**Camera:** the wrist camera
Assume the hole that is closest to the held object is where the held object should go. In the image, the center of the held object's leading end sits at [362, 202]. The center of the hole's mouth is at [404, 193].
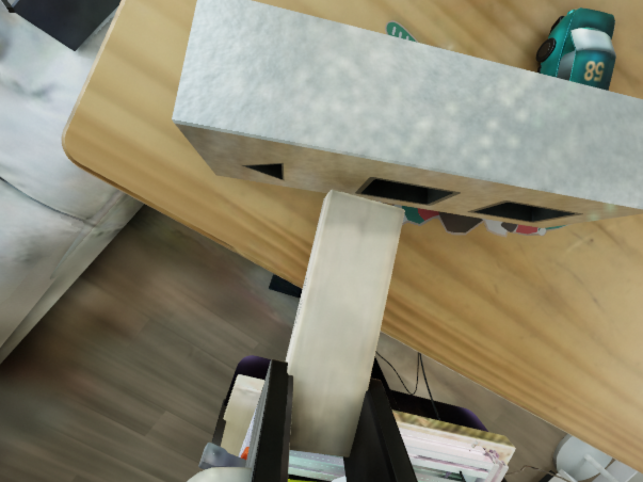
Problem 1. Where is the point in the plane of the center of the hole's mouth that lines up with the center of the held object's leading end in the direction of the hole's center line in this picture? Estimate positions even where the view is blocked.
[364, 185]
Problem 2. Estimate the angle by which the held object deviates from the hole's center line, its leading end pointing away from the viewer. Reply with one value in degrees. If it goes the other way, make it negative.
-1
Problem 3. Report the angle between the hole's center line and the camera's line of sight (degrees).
71 deg
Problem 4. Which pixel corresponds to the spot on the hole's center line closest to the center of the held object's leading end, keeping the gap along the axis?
[402, 209]
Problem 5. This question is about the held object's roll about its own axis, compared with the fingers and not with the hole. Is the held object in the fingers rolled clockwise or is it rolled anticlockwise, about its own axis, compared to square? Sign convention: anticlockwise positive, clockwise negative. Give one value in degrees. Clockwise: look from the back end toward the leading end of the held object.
2
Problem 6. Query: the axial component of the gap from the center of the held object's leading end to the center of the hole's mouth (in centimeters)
0.60 cm
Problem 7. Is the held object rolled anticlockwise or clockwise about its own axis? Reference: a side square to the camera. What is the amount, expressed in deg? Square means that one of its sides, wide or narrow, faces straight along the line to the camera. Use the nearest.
clockwise, 15 deg
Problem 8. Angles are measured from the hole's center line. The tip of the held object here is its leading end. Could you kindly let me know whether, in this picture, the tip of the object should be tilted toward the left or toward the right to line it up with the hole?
The tip should be tilted toward the left.
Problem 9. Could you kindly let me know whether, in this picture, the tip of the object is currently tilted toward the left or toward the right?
The tip is tilted toward the right.
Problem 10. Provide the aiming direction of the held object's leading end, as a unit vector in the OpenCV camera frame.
[0.23, -0.97, 0.08]
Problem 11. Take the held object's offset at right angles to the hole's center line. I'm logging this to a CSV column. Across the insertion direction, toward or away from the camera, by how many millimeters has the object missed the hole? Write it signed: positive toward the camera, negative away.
5.5
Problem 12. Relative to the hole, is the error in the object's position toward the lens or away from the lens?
Toward the lens
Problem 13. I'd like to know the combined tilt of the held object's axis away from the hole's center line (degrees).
7 deg
